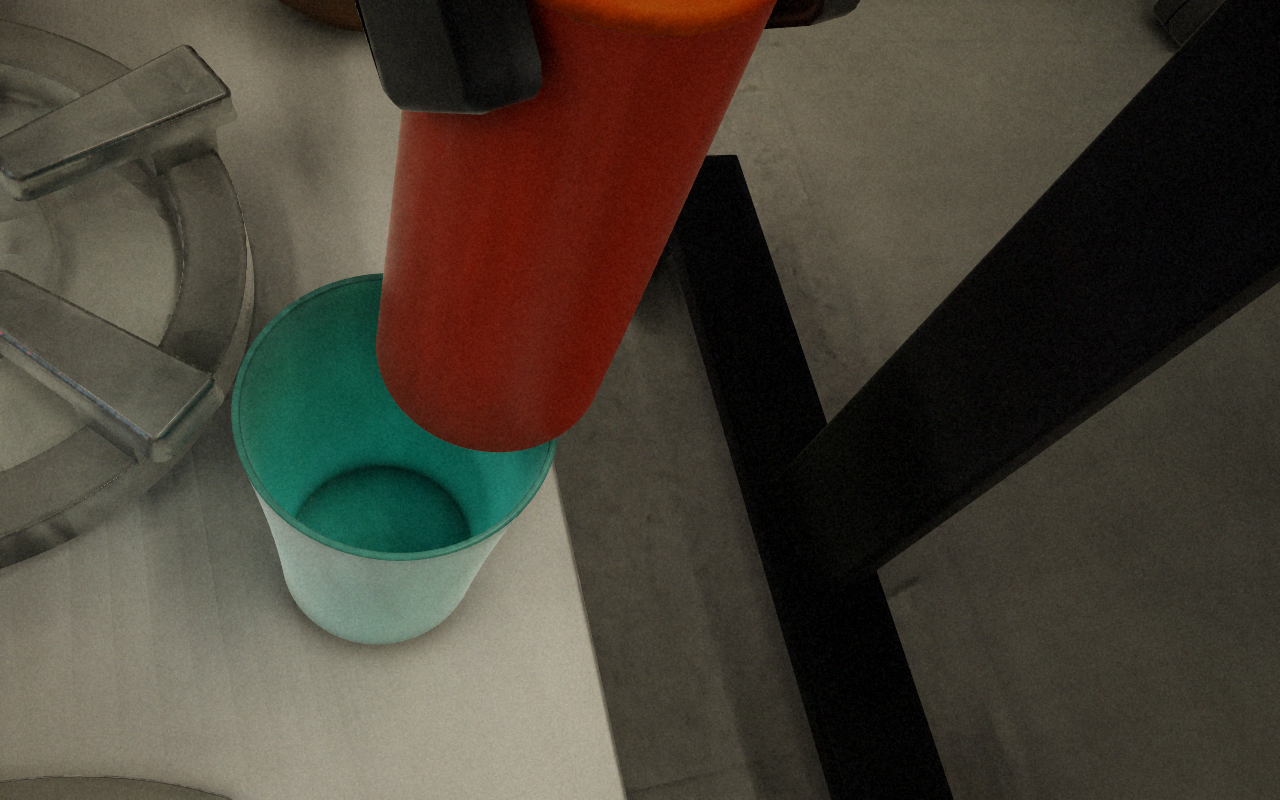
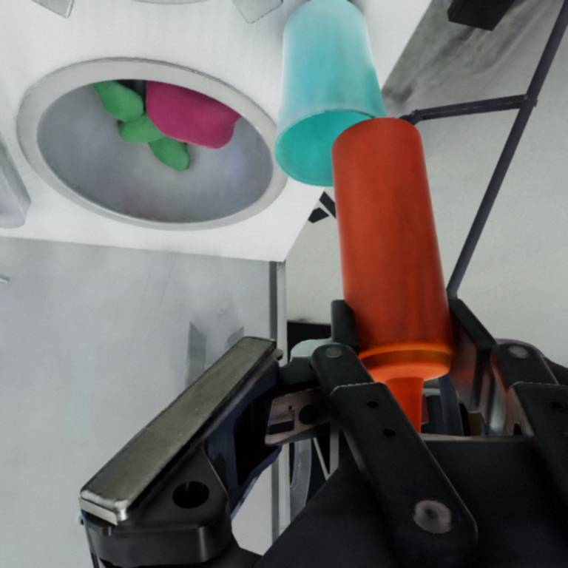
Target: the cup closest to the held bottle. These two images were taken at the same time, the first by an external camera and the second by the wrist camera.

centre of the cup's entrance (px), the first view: [401, 406]
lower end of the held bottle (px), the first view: [491, 353]
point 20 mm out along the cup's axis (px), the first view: [411, 341]
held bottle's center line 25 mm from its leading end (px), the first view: [516, 265]
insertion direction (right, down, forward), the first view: [-0.25, 0.45, 0.86]
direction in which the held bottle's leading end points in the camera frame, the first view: [-0.26, 0.45, 0.86]
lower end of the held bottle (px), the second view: [375, 147]
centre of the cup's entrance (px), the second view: [333, 152]
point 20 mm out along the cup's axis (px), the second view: [336, 194]
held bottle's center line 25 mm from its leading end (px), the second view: [381, 200]
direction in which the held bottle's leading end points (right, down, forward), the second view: [-0.02, -0.92, 0.39]
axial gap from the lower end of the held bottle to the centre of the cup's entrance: 0.4 mm
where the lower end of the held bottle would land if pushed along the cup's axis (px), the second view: [375, 146]
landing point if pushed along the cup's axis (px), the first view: [490, 354]
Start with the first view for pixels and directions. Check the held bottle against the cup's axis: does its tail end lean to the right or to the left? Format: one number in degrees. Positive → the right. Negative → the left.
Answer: 0
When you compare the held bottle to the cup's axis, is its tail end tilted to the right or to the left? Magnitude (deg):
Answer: 0°
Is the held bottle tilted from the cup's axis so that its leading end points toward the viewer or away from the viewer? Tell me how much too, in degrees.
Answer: 0°
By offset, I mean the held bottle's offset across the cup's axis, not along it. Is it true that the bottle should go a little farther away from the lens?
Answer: No
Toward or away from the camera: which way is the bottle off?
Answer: Away from the camera
